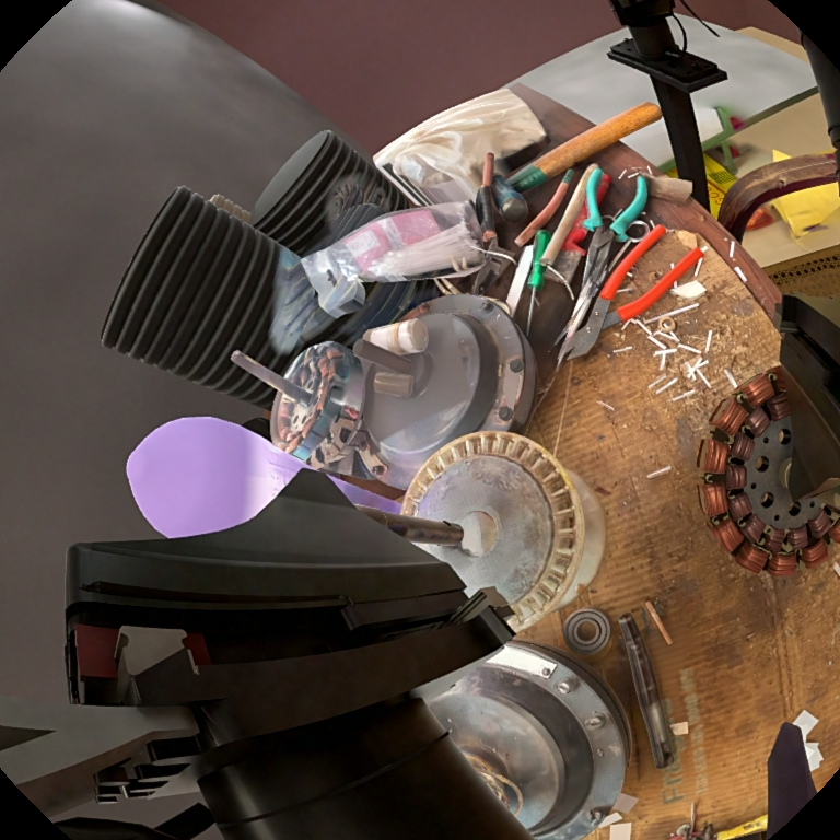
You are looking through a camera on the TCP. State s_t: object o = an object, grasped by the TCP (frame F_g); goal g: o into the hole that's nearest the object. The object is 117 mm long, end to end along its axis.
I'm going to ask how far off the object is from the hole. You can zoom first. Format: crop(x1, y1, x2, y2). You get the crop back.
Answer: crop(360, 460, 510, 610)
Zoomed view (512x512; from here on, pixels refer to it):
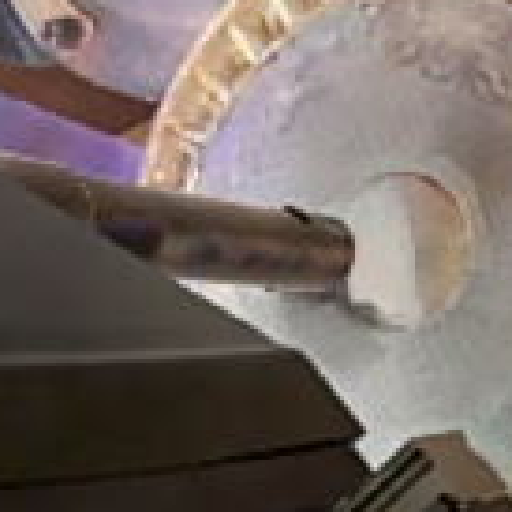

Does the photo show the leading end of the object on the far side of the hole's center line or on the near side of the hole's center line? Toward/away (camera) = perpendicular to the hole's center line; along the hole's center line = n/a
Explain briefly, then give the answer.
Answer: Leading end at (324, 253), hole at (398, 248)
Gap along the axis ≈ 0.2 mm
Pushed straight in, it lands at (324, 253)
Its miss has a component of 72.9 px to the far side
Scale that way ≈ 4.83 px/mm
Offset = 72.9 / 4.83 = 15.1 mm
=> far side

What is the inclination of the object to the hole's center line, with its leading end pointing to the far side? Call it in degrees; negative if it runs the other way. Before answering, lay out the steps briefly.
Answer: If it were straight, the object would be seen about 33° from end-on
It's seen about 34° from end-on
Its rear end leans 34 - 33 = 1° to the far side, so its leading end points to the near side
=> -1

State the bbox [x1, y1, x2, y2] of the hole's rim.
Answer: [332, 170, 469, 326]

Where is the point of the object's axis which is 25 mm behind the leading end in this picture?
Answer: (240, 243)

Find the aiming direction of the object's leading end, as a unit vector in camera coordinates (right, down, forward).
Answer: [0.62, 0.30, 0.72]

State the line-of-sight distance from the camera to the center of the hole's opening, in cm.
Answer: 22.7 cm

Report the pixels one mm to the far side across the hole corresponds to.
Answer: 5.0

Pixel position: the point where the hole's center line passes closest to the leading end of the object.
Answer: (397, 248)

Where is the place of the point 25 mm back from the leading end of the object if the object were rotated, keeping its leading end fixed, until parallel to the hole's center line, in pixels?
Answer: (241, 245)
